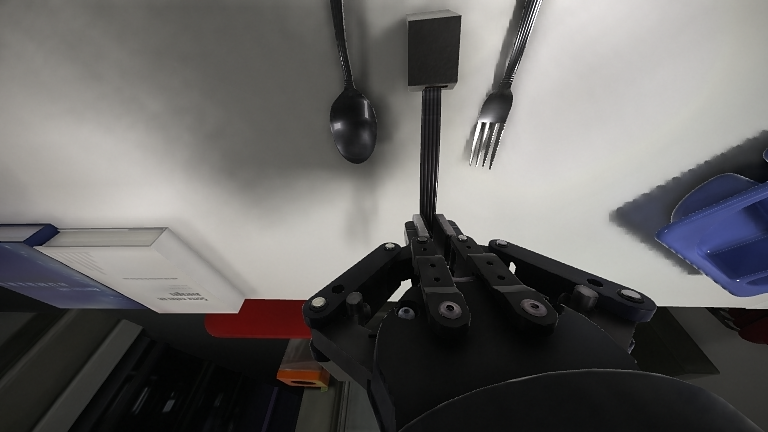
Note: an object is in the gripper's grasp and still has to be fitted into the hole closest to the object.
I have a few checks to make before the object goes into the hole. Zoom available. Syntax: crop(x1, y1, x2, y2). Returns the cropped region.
crop(380, 50, 480, 150)
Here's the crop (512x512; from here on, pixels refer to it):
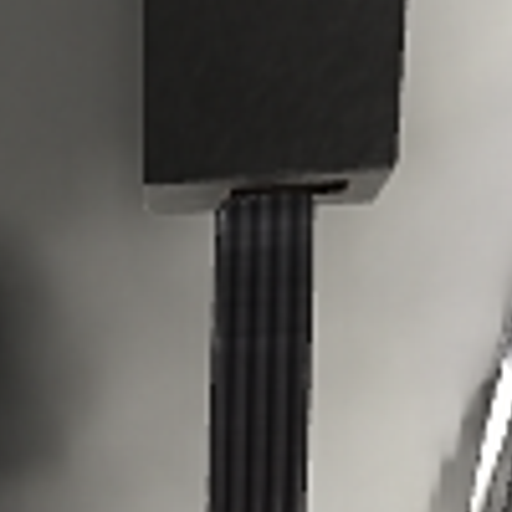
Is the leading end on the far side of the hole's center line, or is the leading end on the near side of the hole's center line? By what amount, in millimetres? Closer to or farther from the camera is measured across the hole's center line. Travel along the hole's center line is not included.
Hard to tell from this view: probably between 5 mm to the near side and 7 mm to the far side. A closer look or another angle would help.
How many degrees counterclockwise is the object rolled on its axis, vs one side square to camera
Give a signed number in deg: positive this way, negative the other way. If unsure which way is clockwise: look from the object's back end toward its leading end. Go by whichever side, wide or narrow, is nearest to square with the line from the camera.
0
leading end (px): [265, 198]
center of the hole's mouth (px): [288, 190]
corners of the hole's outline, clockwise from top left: [230, 187], [351, 179], [344, 193], [228, 200]
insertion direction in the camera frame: [-0.03, -0.96, -0.29]
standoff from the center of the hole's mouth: 1 mm
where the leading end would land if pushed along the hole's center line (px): [265, 186]
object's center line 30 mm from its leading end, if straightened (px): [257, 456]
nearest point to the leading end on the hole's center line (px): [288, 202]
